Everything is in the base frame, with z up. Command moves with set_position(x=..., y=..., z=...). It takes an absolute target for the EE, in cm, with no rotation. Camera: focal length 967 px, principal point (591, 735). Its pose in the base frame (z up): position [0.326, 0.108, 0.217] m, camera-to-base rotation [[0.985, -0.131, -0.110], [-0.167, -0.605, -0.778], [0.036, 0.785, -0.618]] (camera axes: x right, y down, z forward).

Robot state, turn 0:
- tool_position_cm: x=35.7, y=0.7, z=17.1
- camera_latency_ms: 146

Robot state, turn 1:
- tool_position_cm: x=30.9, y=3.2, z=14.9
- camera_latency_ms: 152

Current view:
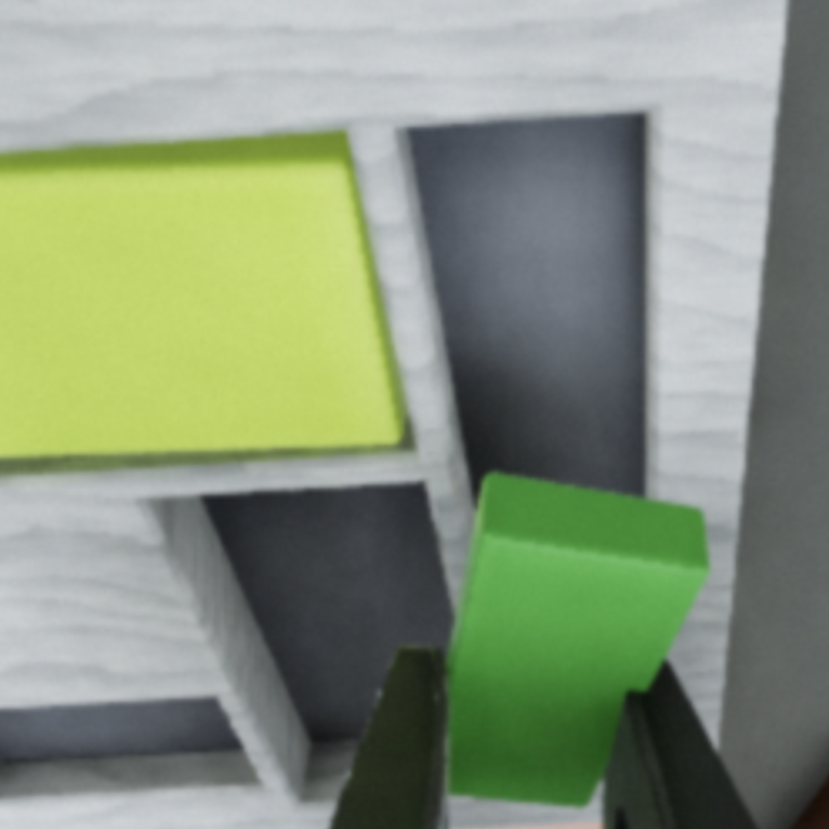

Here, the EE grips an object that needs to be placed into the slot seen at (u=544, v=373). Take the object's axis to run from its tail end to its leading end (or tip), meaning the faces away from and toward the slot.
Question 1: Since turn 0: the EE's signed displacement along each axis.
x=-4.8, y=2.5, z=-2.2
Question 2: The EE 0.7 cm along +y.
set_position(x=30.9, y=3.9, z=14.9)
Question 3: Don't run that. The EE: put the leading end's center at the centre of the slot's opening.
set_position(x=31.3, y=4.9, z=12.9)
